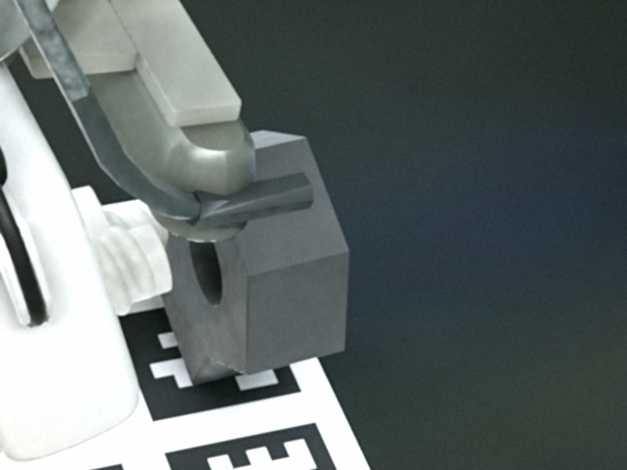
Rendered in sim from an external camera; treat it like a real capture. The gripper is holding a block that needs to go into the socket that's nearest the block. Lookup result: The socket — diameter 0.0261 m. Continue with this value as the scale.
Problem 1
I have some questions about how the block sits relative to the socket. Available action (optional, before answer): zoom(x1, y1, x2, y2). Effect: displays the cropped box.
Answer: zoom(60, 170, 250, 360)
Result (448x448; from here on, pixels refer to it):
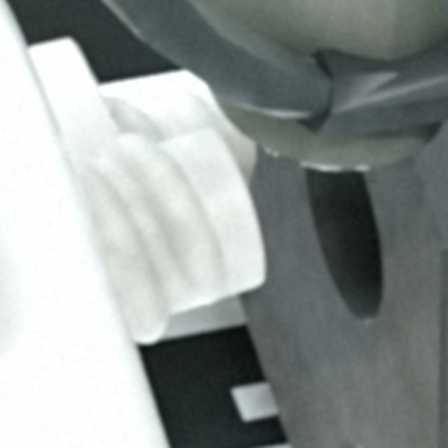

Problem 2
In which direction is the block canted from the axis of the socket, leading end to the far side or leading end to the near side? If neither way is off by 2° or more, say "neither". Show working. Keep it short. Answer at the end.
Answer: If it were straight, the block would be seen about 74° from end-on
It's seen about 79° from end-on
Its tail end leans 79 - 74 = 5° to the far side, so its leading end points to the near side
Answer: Near side

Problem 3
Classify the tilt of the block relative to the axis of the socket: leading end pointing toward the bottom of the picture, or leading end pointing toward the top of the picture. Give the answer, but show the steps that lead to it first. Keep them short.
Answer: Leading end at (236, 205)
10 mm back along its center line: (158, 230)
If it were straight, that would be at (158, 224)
The difference has a component of 6.3 px toward the bottom of the picture
At about 8.29 px/mm, that's 6.3 / 8.29 = 0.8 mm
Its tail end leans asin(0.8 / 10) = 5° that way, so its leading end points toward the top of the picture
Answer: Up

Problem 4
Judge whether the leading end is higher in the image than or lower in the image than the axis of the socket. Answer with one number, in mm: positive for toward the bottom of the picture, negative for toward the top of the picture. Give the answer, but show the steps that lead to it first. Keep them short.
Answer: Leading end at (236, 205), socket at (343, 218)
Gap along the axis ≈ 12.9 mm
Pushed straight in, it lands at (335, 181)
Its miss has a component of 37.2 px toward the top of the picture
Scale that way ≈ 8.2 px/mm
Offset = 37.2 / 8.2 = 4.5 mm
Answer: -4.5

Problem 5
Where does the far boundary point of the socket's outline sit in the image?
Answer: (314, 225)

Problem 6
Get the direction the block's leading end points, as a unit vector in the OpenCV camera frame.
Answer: [0.92, -0.30, 0.26]

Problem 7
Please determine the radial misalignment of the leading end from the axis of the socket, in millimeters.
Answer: 4.6 mm
